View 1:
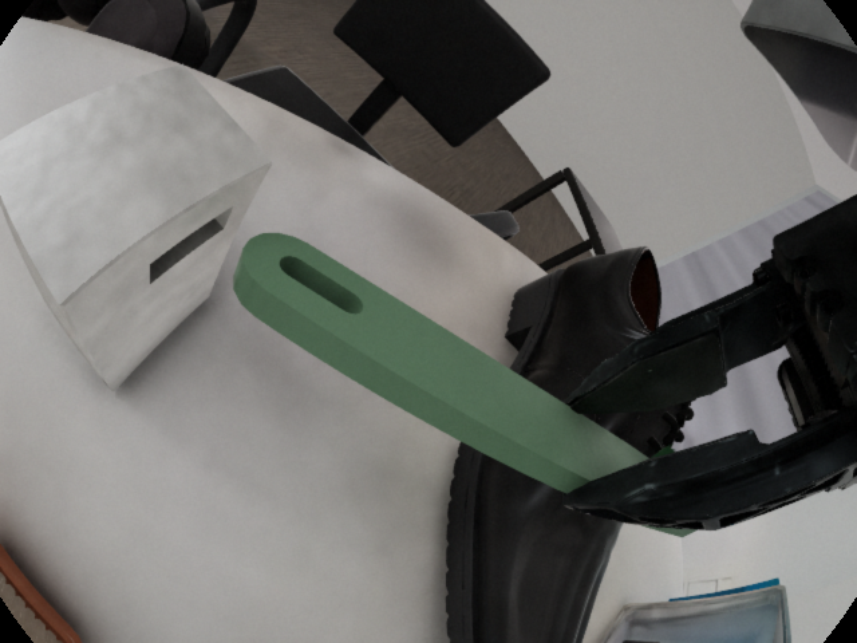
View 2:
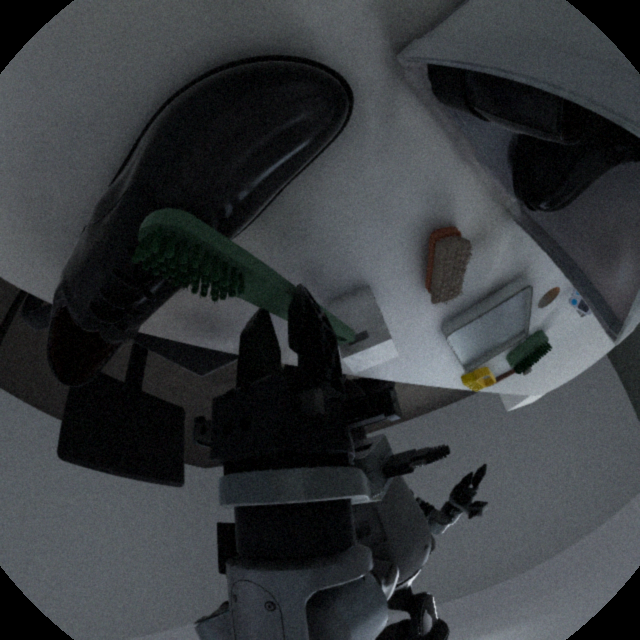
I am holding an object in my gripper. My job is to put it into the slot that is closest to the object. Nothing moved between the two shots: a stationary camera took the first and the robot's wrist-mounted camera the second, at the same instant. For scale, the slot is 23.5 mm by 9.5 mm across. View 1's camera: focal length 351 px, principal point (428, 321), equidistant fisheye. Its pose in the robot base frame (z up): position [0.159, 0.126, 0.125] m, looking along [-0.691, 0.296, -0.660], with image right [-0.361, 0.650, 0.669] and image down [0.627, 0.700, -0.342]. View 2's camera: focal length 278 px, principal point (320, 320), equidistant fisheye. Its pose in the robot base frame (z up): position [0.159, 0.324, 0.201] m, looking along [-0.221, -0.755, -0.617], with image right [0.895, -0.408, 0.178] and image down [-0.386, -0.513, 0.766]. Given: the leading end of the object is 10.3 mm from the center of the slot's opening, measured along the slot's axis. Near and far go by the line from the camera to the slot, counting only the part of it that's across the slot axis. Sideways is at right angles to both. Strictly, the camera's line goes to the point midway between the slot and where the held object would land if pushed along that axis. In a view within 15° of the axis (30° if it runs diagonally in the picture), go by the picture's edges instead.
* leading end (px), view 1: (245, 252)
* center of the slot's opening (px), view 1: (190, 243)
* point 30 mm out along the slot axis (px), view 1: (284, 343)
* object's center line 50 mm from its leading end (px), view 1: (438, 372)
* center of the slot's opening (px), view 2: (356, 338)
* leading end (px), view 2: (348, 339)
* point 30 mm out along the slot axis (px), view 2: (346, 322)
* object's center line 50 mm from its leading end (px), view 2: (321, 323)
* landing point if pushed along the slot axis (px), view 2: (351, 344)
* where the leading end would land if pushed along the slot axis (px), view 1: (215, 219)
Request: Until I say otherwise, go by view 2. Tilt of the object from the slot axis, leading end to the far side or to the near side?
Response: far side
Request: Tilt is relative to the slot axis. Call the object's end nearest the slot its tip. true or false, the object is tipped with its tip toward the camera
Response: false
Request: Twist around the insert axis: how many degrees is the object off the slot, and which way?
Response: 17°, clockwise
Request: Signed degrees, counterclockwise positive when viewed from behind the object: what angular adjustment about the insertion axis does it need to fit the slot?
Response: +17
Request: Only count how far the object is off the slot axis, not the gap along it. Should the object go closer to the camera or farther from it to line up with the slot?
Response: Farther
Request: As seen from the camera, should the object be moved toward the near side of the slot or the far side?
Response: far
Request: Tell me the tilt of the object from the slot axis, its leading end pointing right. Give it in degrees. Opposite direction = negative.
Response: 11
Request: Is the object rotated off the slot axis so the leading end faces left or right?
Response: right
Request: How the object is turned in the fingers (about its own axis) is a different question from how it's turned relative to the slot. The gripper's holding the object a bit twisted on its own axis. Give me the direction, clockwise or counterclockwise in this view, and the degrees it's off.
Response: Clockwise, 15°
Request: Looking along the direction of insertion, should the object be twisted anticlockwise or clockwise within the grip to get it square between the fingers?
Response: anticlockwise
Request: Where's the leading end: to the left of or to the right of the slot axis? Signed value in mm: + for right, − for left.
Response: -7.1
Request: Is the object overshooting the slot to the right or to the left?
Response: left
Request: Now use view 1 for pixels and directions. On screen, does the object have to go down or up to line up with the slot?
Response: Down
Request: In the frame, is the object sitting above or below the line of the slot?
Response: Above
